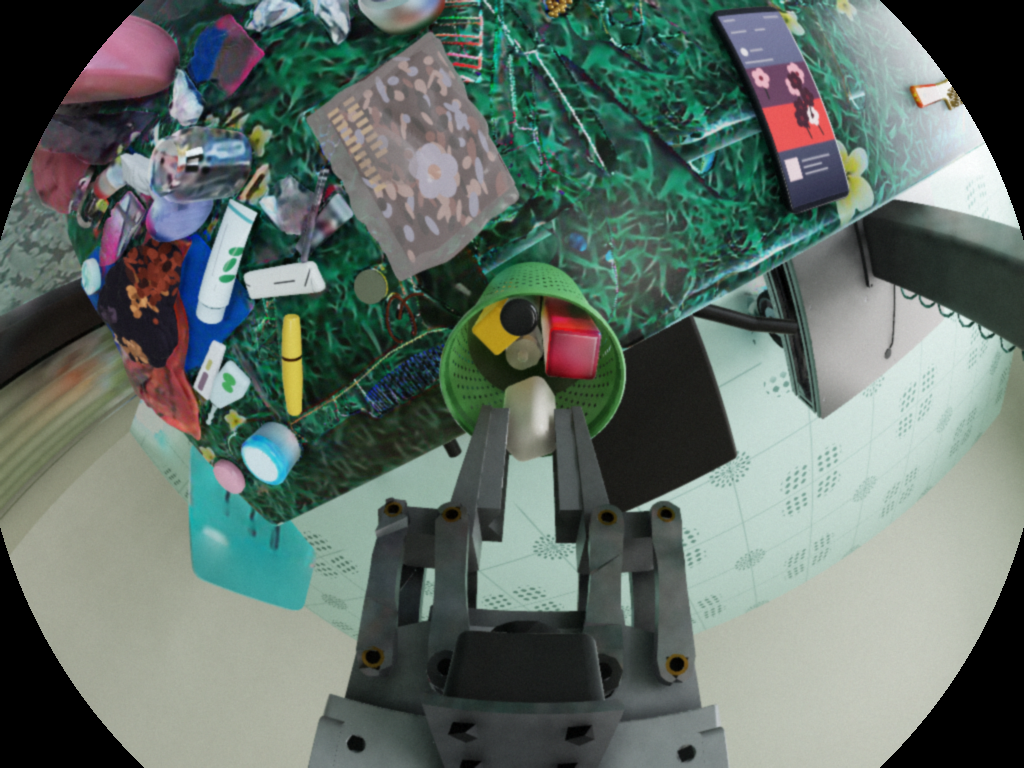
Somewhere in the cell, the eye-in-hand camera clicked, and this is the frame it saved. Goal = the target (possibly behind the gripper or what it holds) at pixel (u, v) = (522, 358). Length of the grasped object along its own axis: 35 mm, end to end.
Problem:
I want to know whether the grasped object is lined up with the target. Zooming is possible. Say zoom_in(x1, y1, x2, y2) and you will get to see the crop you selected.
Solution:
zoom_in(460, 330, 600, 470)
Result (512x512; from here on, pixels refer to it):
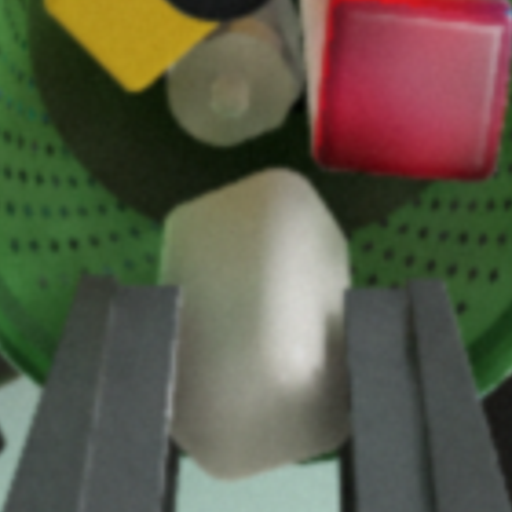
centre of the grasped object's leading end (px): [256, 238]
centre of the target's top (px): [229, 104]
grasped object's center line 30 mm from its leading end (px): [255, 404]
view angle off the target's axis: 23°
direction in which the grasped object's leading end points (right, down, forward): [0.04, -0.64, 0.77]
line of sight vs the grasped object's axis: 42°
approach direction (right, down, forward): [0.05, -0.46, 0.89]
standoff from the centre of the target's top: 37 mm
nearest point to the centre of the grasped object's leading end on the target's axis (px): [222, 212]
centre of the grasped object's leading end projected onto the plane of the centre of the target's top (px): [258, 127]

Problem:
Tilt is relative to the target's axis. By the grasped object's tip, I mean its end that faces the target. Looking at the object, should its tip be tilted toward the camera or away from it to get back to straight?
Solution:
away

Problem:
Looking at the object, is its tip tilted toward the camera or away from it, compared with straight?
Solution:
toward

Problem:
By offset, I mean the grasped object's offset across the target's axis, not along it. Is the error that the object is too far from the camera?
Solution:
Yes

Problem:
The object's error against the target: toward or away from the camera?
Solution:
Away
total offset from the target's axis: 6 mm
